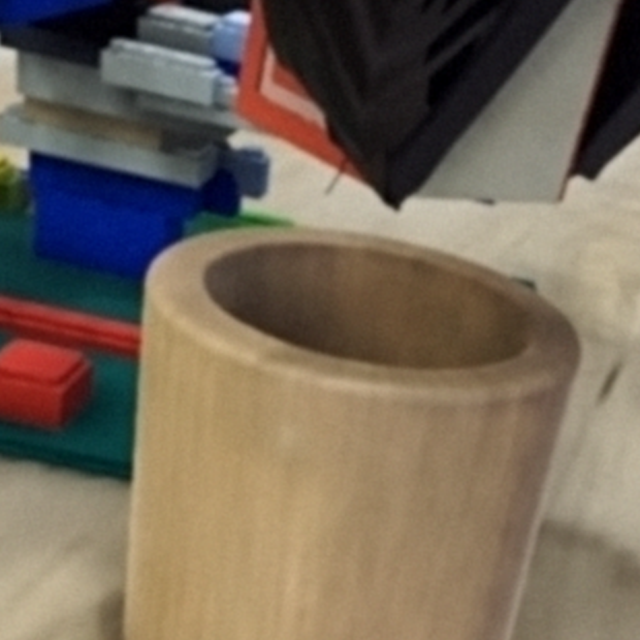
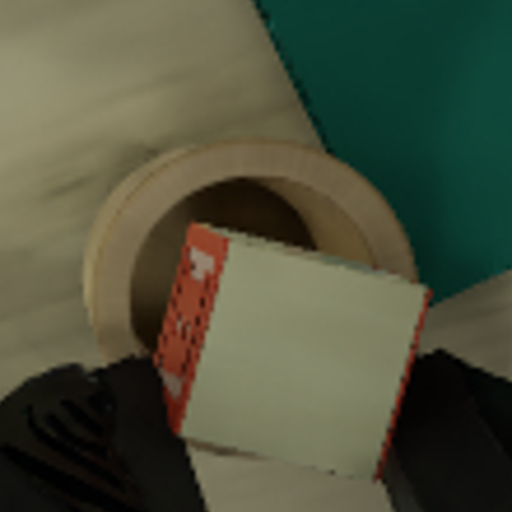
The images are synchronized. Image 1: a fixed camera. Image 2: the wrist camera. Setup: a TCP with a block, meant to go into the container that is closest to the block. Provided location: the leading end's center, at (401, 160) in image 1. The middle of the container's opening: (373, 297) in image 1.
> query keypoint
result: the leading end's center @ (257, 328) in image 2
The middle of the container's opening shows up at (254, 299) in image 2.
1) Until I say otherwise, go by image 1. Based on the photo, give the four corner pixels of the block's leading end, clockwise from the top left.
(232, 113), (412, 131), (562, 204), (387, 198)

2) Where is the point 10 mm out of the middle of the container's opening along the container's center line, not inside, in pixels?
(384, 225)

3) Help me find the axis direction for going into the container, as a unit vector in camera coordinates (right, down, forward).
[-0.21, 0.86, 0.47]

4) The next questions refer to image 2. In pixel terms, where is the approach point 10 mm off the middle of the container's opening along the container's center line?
(264, 305)

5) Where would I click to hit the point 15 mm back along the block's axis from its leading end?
(279, 344)

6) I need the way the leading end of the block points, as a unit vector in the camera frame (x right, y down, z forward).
[0.00, -0.09, 1.00]

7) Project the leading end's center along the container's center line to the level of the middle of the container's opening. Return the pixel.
(239, 314)

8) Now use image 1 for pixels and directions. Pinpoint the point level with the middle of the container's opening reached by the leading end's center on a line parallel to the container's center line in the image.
(377, 308)

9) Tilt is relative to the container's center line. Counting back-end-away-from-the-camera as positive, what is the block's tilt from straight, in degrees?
2 degrees

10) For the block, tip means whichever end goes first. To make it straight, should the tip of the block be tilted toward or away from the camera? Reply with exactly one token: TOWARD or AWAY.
AWAY

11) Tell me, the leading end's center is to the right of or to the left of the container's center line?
right

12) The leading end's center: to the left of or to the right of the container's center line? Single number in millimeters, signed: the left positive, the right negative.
-0.8

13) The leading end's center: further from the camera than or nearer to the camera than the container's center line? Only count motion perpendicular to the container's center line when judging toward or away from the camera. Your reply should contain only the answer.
nearer

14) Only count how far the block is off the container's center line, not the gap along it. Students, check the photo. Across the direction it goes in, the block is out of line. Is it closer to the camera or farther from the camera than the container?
Closer

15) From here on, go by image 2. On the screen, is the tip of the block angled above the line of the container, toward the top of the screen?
Yes
